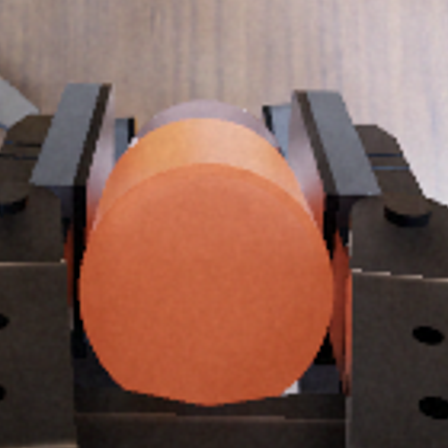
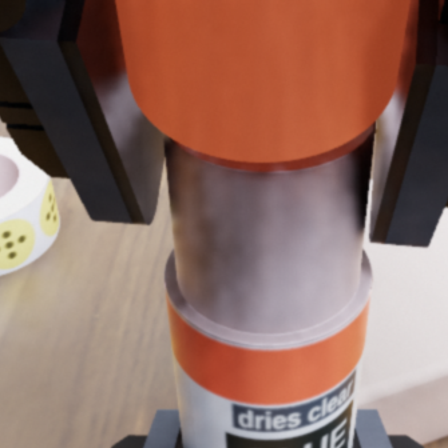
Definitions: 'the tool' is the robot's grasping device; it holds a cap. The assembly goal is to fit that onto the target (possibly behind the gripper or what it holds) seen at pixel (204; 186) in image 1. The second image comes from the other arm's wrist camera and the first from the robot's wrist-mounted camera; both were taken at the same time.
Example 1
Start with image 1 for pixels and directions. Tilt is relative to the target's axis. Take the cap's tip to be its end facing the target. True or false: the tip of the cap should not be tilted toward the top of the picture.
True
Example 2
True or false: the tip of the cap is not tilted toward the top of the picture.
False
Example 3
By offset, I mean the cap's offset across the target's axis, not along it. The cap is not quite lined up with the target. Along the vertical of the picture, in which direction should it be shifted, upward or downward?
Upward
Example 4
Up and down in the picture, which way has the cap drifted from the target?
Down
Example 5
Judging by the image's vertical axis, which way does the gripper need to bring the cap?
Up
